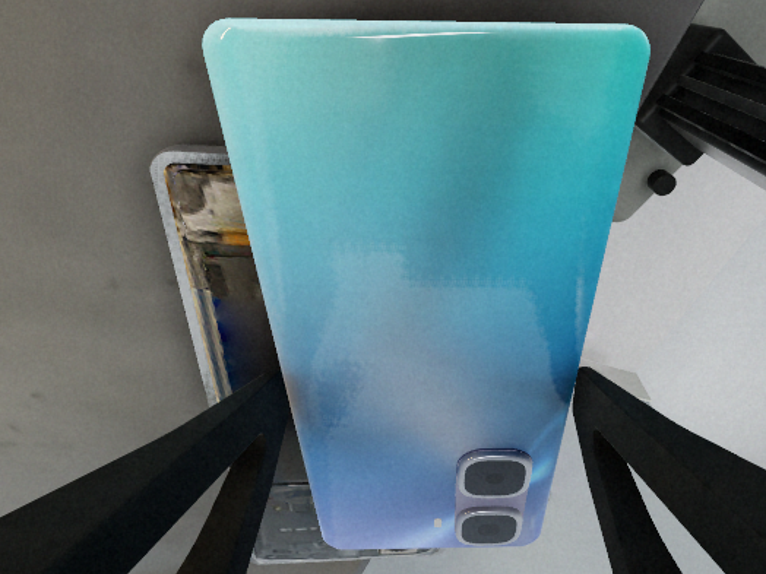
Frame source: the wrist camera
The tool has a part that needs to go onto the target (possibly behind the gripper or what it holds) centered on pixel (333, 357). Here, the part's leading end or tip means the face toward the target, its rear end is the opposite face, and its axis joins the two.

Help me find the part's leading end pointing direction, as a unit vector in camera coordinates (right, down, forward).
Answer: [-0.02, -0.51, 0.86]

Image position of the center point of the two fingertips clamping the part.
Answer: (431, 388)

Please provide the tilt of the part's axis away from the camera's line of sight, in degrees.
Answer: 49°

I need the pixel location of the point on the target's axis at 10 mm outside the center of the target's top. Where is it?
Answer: (327, 389)

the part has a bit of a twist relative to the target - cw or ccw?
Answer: ccw

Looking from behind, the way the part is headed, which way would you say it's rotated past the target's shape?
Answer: Counterclockwise.

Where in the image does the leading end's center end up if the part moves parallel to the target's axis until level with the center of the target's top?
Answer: (430, 355)

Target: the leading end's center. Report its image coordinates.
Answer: (431, 377)

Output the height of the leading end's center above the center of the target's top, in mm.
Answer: 7.4 mm

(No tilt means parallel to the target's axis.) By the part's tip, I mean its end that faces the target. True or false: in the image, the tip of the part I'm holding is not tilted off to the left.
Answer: True

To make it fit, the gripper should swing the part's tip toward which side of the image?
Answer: Left

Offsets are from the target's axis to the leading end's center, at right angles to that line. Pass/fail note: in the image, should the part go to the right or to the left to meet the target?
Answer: To the left

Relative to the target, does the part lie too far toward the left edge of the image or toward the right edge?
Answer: It lies too far toward the right edge.

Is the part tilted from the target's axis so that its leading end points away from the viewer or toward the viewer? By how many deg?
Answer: toward, 1°

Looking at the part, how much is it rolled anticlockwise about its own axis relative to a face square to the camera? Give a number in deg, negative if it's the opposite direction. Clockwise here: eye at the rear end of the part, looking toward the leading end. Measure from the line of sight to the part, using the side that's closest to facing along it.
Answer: 1
